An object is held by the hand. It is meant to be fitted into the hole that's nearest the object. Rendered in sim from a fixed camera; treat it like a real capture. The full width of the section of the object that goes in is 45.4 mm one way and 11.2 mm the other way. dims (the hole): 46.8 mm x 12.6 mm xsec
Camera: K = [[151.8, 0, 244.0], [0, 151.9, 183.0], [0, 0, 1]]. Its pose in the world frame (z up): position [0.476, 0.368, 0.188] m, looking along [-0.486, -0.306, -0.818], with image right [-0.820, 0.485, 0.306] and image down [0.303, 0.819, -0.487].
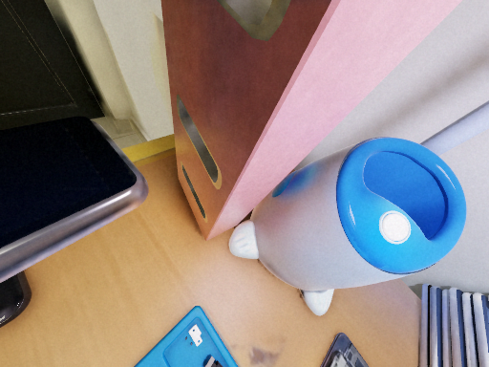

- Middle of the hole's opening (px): [196, 139]
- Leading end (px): [124, 153]
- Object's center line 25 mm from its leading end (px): [30, 185]
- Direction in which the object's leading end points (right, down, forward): [0.66, -0.49, 0.57]
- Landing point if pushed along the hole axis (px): [196, 141]
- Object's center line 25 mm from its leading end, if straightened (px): [26, 170]
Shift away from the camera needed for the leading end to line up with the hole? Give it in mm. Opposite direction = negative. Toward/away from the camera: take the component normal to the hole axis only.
0.0
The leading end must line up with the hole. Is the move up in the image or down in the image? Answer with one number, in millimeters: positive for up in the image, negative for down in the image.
+0.5
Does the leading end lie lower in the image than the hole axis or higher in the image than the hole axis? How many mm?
Lower, 0.5 mm
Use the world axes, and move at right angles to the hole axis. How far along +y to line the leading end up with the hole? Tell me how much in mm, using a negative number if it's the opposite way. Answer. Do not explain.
-0.4
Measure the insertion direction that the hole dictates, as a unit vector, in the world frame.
[-1.00, 0.00, 0.00]
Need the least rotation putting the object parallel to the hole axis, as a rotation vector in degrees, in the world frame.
[0, 1, -15]
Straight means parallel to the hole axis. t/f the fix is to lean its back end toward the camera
false
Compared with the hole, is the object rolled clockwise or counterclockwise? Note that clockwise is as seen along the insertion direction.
Counterclockwise
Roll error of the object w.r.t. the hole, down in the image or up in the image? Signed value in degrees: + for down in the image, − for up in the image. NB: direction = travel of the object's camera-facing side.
-6.5
